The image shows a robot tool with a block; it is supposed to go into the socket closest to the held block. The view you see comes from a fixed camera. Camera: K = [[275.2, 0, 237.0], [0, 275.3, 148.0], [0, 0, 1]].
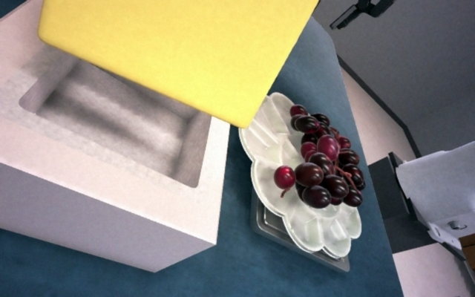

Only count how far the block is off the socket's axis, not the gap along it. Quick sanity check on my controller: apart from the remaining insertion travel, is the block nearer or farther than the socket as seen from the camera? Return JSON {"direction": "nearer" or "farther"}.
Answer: {"direction": "nearer"}

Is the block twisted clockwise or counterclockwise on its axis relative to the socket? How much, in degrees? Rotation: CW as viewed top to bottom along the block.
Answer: 0.1 deg clockwise

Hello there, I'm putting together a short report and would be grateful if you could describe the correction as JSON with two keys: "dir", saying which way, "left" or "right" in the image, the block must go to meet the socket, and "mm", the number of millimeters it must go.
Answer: {"dir": "right", "mm": 1.5}

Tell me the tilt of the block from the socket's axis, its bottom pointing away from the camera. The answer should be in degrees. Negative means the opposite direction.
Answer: -22.8

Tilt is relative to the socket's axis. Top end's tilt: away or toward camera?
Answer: away

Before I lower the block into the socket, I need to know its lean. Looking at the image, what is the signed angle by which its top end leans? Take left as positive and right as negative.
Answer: 12.6°

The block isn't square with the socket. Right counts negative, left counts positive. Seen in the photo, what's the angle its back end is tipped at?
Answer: 12.6°
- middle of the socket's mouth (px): (146, 97)
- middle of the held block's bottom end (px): (162, 69)
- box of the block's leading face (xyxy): [33, 22, 247, 133]
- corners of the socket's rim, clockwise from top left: (100, 12), (216, 92), (198, 191), (14, 104)
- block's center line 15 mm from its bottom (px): (175, 36)
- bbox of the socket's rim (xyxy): [14, 12, 216, 191]
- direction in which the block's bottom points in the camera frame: [-0.47, 0.81, 0.35]
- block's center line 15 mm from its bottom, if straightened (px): (179, 45)
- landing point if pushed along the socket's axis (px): (140, 98)
